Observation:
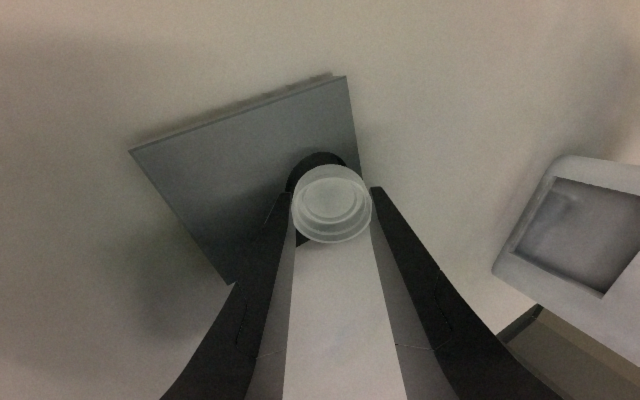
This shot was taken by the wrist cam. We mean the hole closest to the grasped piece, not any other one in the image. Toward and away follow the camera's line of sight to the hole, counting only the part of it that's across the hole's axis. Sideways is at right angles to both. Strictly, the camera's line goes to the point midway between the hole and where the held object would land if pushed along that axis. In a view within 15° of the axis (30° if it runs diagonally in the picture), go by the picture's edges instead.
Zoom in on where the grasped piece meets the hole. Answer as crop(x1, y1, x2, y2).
crop(260, 90, 400, 230)
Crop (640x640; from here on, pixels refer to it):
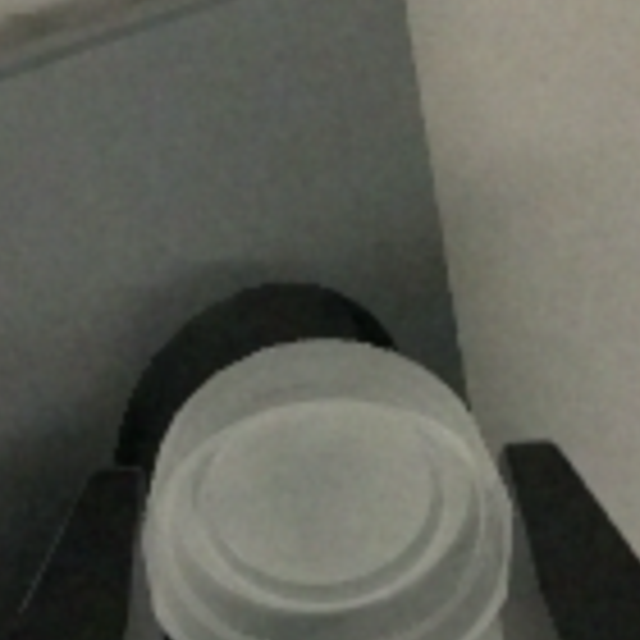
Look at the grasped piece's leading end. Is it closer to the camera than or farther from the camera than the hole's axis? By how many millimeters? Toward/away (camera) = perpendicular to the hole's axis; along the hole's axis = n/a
closer, 0.6 mm
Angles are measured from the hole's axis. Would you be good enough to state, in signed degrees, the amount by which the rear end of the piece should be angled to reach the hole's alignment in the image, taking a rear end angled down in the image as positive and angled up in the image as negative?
-24°
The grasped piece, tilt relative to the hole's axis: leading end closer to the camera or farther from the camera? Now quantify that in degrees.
farther, 15°
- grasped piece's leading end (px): (320, 486)
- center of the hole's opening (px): (272, 447)
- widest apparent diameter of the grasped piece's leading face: 329 px
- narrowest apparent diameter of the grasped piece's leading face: 275 px
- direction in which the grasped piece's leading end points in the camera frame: [-0.02, -0.56, 0.83]
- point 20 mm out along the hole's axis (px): (384, 530)
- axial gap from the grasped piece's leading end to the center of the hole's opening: 10.5 mm
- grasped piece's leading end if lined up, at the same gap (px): (326, 487)
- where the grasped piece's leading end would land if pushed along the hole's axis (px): (266, 446)
